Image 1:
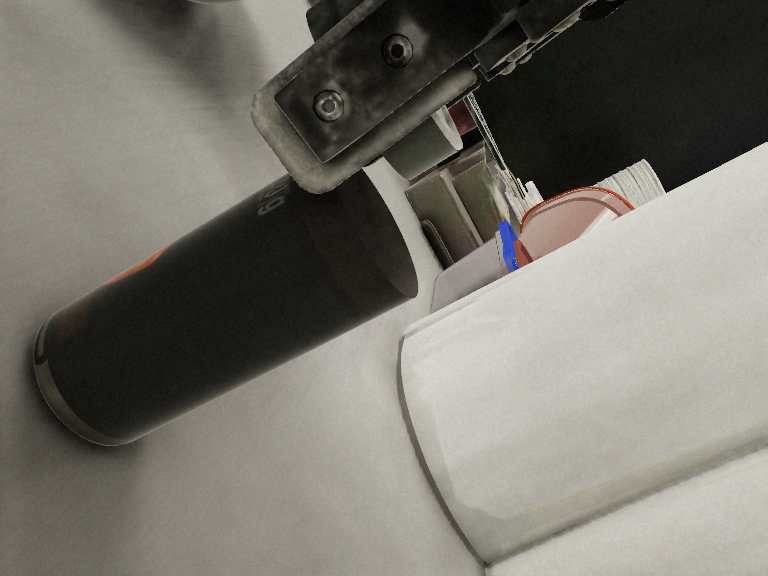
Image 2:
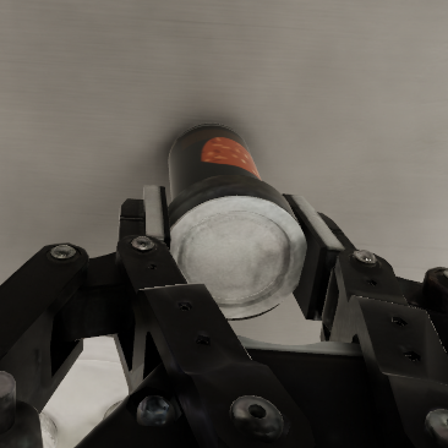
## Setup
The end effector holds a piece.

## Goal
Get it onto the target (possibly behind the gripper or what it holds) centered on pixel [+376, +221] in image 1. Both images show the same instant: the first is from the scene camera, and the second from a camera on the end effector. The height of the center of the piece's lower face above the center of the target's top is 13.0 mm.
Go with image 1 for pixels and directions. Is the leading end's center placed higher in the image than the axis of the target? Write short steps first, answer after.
Leading end at (362, 96), target at (376, 221)
Gap along the axis ≈ 13.0 mm
Pushed straight on, it lands at (311, 128)
Its miss has a component of 113.0 px toward the top of the picture
Scale that way ≈ 4.5 px/mm
Offset = 113.0 / 4.5 = 25.1 mm
=> yes
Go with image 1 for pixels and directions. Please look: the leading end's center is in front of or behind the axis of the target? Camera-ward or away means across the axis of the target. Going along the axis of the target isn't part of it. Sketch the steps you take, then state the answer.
Image 1: leading end at (362, 96), target at (376, 221)
Image 2: leading end at (226, 235), target at (236, 275)
Let g be the gap along the axis, d the offset away from image 1's camera, and s the offset downward in image 1
s ≈ -25.1 mm
In image 1 it looks 10.2 mm out along the axis: 0.97 g + 0.23 d + 0.02 s = 10.2
In image 2 it looks 0.1 mm across the axis (right is positive): 0.95 d - 0.32 s = 0.1
Solving: g = 13.0 mm, d = -8.3 mm
=> in front
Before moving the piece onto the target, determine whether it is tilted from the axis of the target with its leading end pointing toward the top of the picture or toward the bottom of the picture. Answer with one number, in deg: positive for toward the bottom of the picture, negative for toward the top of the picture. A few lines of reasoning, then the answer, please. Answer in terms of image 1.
Leading end at (362, 96)
10 mm back along its center line: (402, 70)
If it were straight, that would be at (403, 71)
The difference has a component of 1.3 px toward the top of the picture
At about 4.97 px/mm, that's 1.3 / 4.97 = 0.3 mm
Its back end leans asin(0.3 / 10) = 2° that way, so its leading end points toward the bottom of the picture
=> 2
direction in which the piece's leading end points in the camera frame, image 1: [-0.84, 0.47, 0.27]
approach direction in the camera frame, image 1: [-0.86, 0.45, 0.27]
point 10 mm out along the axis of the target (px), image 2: (241, 296)
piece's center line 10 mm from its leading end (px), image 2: (232, 255)
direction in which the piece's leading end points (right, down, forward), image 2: [0.02, -0.39, 0.92]
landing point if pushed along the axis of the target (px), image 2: (221, 211)
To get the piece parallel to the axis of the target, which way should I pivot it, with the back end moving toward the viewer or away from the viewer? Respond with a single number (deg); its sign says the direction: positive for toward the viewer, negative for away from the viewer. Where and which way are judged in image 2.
-1
